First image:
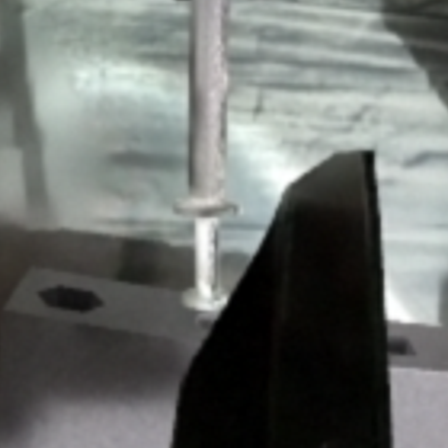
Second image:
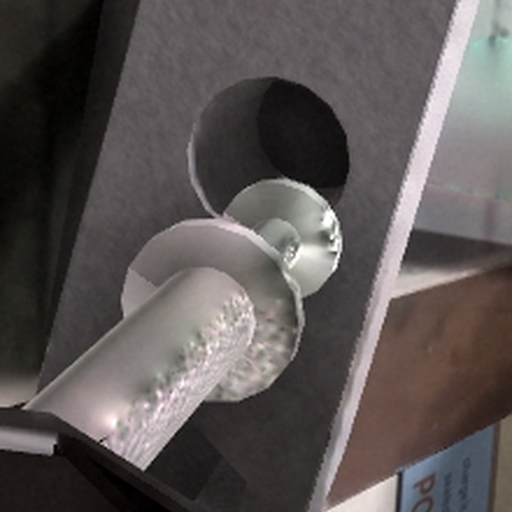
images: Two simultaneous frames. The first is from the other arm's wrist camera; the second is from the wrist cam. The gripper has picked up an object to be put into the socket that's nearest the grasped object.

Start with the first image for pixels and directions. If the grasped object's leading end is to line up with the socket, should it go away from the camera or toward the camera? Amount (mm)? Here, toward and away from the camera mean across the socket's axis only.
3.8 mm away
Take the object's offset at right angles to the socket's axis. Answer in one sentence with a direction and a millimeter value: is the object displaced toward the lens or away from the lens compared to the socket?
It is displaced 3.8 mm toward the lens.
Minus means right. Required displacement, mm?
-4.9 mm
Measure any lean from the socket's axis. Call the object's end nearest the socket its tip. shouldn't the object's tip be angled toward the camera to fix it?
no
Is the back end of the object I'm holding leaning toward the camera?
No.
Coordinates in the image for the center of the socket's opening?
(230, 323)
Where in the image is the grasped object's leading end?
(208, 302)
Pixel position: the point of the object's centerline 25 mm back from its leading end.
(207, 169)
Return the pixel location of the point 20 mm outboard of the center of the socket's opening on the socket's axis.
(246, 225)
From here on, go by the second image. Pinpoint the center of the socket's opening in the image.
(267, 158)
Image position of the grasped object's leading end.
(282, 237)
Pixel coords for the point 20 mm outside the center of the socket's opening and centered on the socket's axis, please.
(217, 190)
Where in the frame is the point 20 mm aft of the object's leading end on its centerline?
(201, 320)
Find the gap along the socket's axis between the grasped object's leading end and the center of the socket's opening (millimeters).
5.1
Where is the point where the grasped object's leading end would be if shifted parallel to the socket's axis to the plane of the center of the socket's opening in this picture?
(292, 227)
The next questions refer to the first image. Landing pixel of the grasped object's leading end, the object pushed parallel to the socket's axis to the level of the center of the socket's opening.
(204, 327)
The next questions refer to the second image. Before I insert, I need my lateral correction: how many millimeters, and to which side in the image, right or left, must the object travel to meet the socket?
2.2 mm, left
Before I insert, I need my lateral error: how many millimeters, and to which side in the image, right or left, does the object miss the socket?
2.2 mm, right
